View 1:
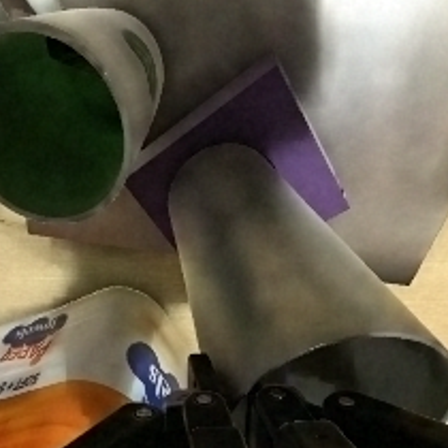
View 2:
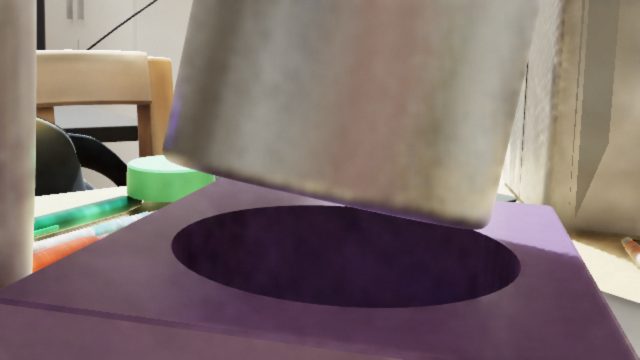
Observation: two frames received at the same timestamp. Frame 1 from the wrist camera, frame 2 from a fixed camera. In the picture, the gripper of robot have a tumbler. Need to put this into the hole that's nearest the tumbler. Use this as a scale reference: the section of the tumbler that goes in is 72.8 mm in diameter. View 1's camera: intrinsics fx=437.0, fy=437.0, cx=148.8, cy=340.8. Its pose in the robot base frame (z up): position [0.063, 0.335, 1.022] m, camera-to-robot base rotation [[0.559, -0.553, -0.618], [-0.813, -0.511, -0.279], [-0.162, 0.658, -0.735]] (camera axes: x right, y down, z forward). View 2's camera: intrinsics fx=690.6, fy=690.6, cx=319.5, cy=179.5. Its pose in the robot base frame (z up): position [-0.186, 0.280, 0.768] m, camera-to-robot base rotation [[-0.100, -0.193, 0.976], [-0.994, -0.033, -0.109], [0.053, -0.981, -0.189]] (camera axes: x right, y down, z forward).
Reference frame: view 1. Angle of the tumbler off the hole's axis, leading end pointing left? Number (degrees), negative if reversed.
+14
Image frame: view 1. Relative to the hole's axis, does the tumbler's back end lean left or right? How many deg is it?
Right, 14°
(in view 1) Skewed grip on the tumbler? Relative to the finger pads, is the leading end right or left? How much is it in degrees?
Left, 2°
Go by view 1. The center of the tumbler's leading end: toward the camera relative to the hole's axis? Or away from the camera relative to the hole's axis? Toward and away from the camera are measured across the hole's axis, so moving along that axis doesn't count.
Toward
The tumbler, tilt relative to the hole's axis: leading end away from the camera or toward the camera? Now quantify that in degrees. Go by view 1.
Away, 1°
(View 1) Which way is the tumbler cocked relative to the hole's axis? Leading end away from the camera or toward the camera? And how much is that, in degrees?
Away, 1°
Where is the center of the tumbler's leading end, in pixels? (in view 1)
(221, 198)
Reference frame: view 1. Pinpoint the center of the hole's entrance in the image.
(225, 199)
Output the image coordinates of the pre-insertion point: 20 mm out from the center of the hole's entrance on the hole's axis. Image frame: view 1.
(224, 212)
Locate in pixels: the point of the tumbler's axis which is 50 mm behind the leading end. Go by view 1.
(238, 232)
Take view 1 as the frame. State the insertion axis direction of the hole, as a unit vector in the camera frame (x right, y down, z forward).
[0.16, -0.66, 0.74]
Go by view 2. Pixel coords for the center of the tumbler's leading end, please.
(323, 195)
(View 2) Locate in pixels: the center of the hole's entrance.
(344, 244)
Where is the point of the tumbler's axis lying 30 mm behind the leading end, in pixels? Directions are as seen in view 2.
(352, 62)
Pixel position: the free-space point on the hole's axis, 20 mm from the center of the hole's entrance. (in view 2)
(350, 155)
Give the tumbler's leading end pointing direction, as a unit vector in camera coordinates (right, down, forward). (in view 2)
[-0.21, 0.98, 0.01]
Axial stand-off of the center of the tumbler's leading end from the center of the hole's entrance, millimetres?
10.5 mm
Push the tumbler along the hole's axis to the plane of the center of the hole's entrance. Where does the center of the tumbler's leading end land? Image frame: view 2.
(321, 241)
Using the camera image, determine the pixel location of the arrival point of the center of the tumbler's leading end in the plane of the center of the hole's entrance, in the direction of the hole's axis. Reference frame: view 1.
(221, 192)
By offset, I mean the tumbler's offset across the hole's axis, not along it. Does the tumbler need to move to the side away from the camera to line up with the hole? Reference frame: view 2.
No
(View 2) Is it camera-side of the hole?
No.
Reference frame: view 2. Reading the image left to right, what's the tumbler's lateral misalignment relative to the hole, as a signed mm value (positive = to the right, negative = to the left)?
-5.3 mm
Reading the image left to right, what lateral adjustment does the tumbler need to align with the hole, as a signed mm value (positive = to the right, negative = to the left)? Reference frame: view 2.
+5.3 mm
